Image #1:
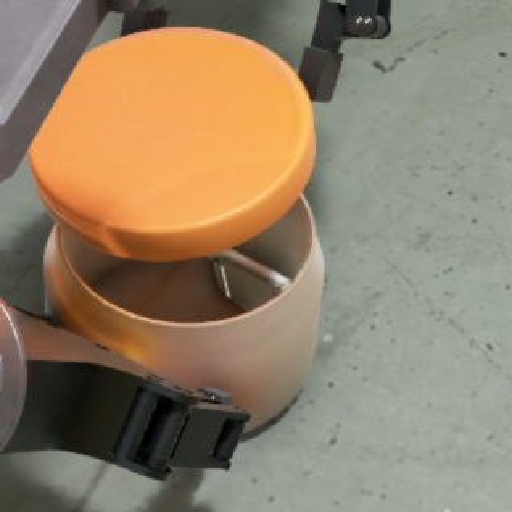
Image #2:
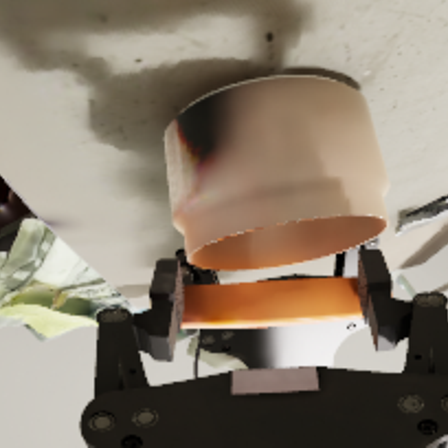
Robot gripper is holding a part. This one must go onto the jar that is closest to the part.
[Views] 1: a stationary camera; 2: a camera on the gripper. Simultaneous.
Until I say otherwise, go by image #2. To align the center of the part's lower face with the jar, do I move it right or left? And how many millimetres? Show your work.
Leading end at (270,290), jar at (289,246)
Gap along the axis ≈ 18.8 mm
Pushed straight on, it lands at (262,244)
Its miss has a component of 26.1 px left
Scale that way ≈ 2.54 px/mm
Offset = 26.1 / 2.54 = 10.3 mm
=> right, 10.3 mm

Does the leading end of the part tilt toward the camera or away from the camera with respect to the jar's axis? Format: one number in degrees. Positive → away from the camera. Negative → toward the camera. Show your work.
If it were straight, the part would be seen about 81° from end-on
It's seen about 86° from end-on
Its rear end leans 86 - 81 = 5° away from the camera, so its leading end points toward the camera
=> -5

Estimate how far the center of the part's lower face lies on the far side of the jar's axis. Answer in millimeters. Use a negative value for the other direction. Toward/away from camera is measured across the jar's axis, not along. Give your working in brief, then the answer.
Image #2: leading end at (270,290), jar at (289,246)
Image #1: leading end at (174,152), jar at (186,228)
Let g be the gap along the axis, d the offset away from image #2's camera, and s the offset to the right in image #2
s ≈ -10.3 mm
In image #2 it looks 15.7 mm out along the axis: 0.98 g + 0.21 d = 15.7
In image #1 it looks 24.0 mm out along the axis: 0.68 g - 0.68 d - 0.27 s = 24.0
Solving: g = 18.7 mm, d = -12.5 mm
=> -12.5

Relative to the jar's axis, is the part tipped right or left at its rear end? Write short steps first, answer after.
Leading end at (270,290)
10 mm back along its center line: (272,315)
If it were straight, that would be at (275,315)
The difference has a component of 3.0 px left
At about 2.7 px/mm, that's 3.0 / 2.7 = 1.1 mm
Its rear end leans asin(1.1 / 10) = 6° that way, so its leading end points right
=> left
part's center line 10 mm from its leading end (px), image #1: (170,130)
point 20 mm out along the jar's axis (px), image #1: (188,185)
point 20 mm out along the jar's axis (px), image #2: (298,292)
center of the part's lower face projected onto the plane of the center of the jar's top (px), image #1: (172,193)

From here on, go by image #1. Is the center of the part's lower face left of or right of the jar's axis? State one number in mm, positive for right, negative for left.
-4.9

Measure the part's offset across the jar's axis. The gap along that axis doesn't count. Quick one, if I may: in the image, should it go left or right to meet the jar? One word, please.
right
